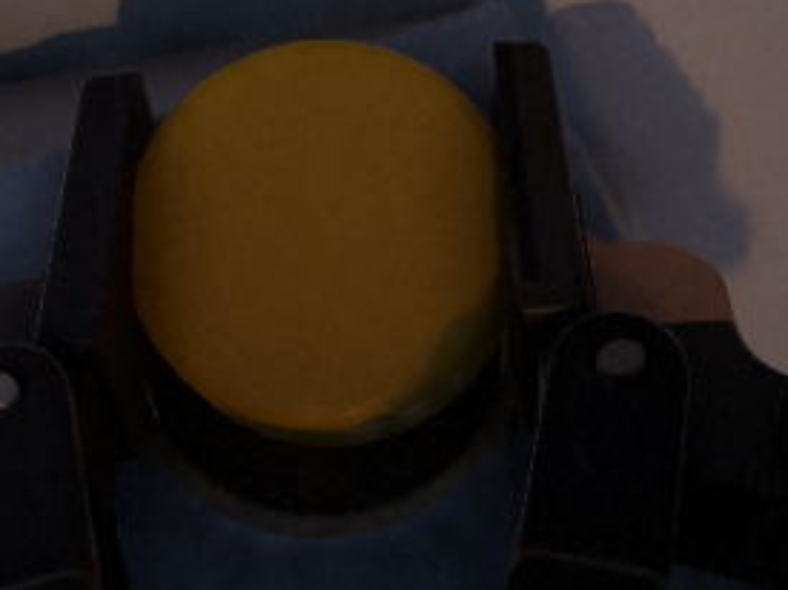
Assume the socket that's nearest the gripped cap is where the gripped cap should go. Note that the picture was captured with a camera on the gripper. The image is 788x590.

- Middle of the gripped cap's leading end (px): (332, 258)
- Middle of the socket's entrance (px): (322, 323)
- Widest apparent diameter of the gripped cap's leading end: 367 px
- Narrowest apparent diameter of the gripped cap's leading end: 356 px
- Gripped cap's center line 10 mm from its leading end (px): (324, 236)
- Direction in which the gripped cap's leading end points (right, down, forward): [0.08, 0.39, 0.92]
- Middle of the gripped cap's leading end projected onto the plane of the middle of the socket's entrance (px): (332, 273)
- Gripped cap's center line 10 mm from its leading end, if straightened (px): (330, 227)

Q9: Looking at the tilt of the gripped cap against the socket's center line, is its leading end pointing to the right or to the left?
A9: Right

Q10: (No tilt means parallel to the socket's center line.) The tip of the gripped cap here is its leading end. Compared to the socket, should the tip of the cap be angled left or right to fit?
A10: Left.

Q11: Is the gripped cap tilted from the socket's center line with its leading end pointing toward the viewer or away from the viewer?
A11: Away

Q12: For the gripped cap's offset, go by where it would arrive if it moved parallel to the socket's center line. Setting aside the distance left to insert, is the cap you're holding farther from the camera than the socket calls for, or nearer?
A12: Farther

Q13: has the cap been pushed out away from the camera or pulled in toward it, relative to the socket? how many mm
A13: pushed out away from the camera, 6 mm
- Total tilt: 6.7°
